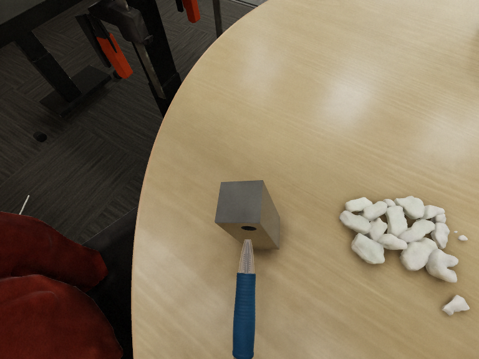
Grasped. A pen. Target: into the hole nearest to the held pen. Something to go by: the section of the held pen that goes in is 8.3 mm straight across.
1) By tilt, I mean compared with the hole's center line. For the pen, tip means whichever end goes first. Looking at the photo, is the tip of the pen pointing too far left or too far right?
It's pointing too far left.

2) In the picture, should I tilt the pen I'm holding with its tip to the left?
No

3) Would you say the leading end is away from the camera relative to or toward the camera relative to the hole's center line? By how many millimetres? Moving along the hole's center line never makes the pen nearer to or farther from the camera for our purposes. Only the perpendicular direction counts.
Hard to tell from this view: probably between 3 mm toward and 6 mm away. A closer look or another angle would help.

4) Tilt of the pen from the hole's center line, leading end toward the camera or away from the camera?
toward

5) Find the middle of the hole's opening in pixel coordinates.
[248, 228]

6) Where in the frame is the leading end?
[247, 239]

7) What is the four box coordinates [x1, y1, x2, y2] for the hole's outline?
[241, 226, 256, 230]

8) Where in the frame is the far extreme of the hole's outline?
[248, 230]

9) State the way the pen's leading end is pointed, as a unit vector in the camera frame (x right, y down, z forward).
[0.05, -0.95, 0.30]

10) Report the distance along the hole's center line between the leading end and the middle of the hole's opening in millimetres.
7 mm

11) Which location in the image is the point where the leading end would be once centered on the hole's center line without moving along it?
[247, 239]

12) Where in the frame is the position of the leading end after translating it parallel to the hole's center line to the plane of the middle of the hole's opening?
[248, 228]
